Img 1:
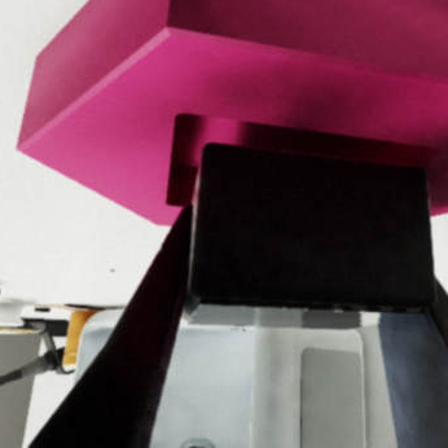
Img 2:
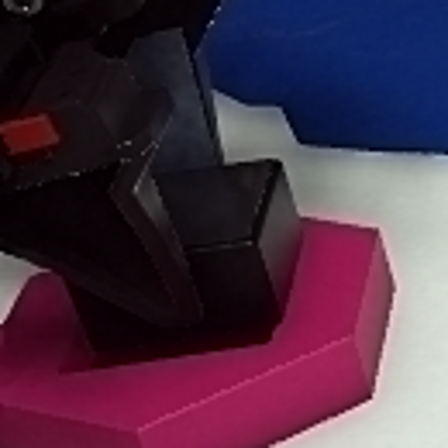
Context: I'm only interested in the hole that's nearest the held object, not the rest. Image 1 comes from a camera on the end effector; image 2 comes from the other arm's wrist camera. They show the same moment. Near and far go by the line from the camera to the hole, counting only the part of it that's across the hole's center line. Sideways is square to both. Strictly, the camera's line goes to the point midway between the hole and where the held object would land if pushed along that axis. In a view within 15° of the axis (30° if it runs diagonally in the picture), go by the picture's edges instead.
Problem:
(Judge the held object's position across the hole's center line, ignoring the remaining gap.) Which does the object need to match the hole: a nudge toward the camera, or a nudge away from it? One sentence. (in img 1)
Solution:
It needs a nudge toward the camera.
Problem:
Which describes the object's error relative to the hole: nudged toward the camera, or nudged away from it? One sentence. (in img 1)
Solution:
It's nudged away from the camera.
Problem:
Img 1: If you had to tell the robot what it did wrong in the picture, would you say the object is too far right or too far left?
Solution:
I'd say it's too far right.
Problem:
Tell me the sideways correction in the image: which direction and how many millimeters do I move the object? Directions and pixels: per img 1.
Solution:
Left, 2.3 mm
